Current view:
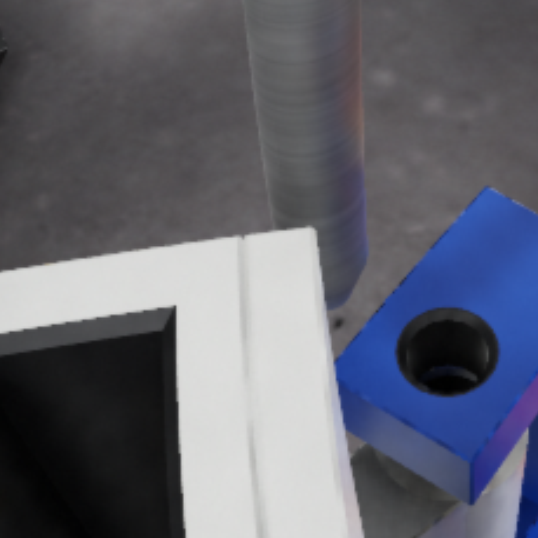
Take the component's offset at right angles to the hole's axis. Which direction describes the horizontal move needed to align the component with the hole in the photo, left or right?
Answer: Right
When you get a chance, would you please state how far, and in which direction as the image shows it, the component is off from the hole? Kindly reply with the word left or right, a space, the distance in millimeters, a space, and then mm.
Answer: left 9.9 mm
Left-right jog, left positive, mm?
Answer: -9.9 mm
